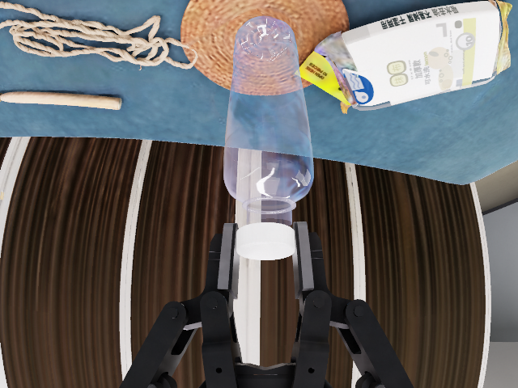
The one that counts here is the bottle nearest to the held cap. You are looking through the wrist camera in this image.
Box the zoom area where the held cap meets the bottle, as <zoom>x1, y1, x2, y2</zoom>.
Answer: <zoom>200, 160, 300, 260</zoom>
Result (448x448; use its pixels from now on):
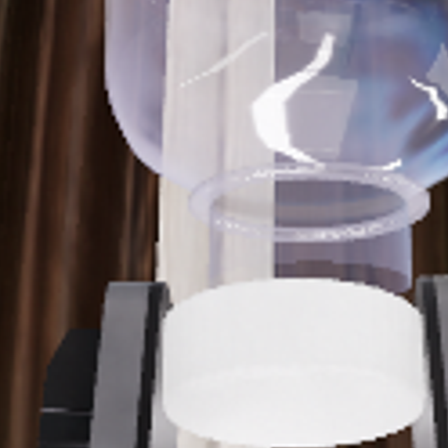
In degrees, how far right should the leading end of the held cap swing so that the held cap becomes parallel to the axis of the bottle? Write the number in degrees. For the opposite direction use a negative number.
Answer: 0
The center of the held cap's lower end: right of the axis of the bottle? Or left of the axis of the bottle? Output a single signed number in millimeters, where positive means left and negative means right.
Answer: 2.1
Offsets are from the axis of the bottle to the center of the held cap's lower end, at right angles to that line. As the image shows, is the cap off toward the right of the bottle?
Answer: No
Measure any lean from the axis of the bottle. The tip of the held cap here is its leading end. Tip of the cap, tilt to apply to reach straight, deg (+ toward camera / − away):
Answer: 11°
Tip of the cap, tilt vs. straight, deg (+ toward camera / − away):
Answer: -11°
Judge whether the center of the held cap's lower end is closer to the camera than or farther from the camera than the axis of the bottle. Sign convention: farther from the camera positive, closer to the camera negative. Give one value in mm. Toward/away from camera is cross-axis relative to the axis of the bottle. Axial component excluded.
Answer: -2.4
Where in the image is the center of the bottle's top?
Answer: (309, 211)
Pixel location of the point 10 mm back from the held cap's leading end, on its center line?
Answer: (293, 408)
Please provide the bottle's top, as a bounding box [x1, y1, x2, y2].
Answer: [187, 171, 430, 242]
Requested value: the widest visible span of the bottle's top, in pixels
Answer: 243 px
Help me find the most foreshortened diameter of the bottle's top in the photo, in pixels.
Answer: 71 px
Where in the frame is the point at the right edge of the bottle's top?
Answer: (430, 209)
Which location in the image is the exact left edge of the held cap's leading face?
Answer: (162, 330)
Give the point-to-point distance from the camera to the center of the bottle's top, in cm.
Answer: 13.6 cm
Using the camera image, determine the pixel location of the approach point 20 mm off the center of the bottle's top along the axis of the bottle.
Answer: (310, 367)
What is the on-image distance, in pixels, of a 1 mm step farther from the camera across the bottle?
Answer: 2.3
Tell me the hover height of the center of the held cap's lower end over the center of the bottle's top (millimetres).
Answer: 15.7 mm
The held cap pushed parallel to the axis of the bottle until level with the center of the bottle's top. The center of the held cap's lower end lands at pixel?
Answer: (292, 205)
